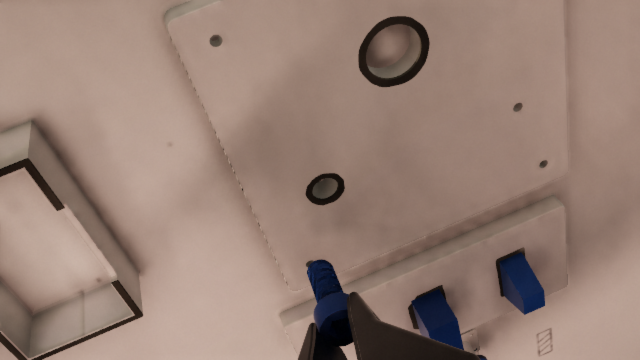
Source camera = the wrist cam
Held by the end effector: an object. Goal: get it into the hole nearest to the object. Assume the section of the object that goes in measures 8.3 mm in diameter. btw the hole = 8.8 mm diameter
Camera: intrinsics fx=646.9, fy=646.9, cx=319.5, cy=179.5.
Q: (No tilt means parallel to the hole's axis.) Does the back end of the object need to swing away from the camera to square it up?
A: Yes
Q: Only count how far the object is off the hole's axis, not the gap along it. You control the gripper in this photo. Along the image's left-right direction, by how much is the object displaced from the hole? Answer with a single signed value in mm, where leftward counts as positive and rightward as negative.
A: +12 mm
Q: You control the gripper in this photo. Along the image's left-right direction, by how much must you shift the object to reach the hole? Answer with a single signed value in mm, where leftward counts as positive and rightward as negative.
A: -12 mm
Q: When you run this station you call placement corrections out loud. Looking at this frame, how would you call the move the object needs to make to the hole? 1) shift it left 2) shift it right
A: 2
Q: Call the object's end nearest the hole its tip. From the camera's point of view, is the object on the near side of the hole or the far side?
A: The far side.
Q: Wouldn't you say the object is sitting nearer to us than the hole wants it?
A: No
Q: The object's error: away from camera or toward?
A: Away from the camera.
